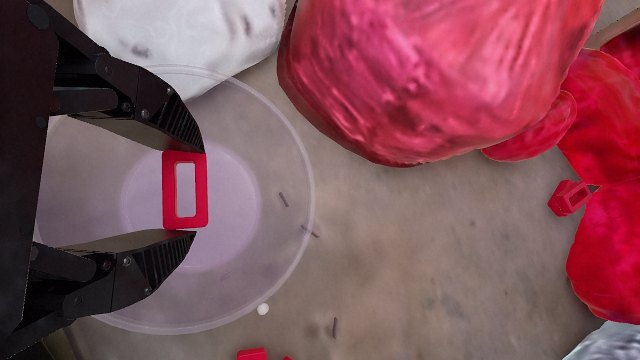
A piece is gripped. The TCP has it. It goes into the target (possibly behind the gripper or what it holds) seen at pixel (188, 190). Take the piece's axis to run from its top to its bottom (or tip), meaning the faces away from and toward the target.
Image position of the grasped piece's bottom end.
(186, 190)
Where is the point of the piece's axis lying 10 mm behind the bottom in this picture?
(185, 188)
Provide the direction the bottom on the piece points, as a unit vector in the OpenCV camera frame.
[-0.33, 0.10, 0.94]
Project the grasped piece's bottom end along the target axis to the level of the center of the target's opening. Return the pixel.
(187, 190)
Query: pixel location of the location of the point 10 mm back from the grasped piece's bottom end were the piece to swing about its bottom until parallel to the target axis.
(184, 187)
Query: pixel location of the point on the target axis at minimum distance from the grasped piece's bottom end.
(187, 190)
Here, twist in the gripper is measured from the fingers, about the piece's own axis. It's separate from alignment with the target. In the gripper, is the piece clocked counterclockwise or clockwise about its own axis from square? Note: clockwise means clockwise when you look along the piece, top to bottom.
counterclockwise
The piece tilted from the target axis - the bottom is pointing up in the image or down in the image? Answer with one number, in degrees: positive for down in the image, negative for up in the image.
-3.1
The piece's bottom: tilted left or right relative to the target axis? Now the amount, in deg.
2.8° left
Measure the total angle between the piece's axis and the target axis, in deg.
4.2
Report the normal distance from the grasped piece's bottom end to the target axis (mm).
0.5
